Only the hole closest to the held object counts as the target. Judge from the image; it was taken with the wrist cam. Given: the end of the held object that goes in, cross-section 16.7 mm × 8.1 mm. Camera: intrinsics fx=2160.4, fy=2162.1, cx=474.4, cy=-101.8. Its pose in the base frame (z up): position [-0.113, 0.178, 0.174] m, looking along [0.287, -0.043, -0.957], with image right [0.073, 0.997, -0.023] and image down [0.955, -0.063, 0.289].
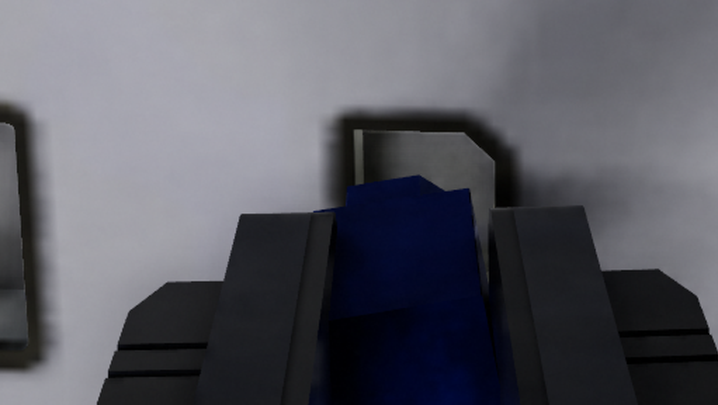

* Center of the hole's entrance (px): (424, 246)
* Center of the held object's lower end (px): (413, 272)
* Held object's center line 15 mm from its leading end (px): (417, 367)
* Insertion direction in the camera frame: [0.02, -0.29, 0.96]
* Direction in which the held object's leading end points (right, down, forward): [-0.05, -0.29, 0.95]
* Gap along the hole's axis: 3.7 mm
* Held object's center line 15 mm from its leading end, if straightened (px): (403, 366)
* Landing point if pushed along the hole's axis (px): (415, 251)

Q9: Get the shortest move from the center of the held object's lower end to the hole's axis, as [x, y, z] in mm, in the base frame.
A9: [-0.5, 0.8, 0.0]

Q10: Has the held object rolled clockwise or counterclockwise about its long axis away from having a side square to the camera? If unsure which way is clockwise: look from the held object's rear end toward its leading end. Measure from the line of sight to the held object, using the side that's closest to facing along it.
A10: Counterclockwise

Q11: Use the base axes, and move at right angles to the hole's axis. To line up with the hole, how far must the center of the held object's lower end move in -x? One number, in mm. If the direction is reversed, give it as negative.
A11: 0.5

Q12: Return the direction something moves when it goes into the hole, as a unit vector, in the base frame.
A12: [0.00, 0.00, -1.00]

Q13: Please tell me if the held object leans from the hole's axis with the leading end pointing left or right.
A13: Left

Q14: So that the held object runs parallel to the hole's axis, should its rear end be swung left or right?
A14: Left

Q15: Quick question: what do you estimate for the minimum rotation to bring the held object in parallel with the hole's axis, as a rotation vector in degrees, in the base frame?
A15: [4, -1, 0]

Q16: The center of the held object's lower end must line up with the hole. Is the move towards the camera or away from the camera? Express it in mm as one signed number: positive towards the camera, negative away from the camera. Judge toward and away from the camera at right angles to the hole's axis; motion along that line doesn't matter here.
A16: 0.6

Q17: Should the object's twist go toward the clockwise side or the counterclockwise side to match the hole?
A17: clockwise

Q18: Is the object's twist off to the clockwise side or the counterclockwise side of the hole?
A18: counterclockwise

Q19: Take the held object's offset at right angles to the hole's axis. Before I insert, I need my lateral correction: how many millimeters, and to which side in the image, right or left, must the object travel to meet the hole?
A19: 0.7 mm, right

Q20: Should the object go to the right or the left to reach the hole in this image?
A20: The right
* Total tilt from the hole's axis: 4°
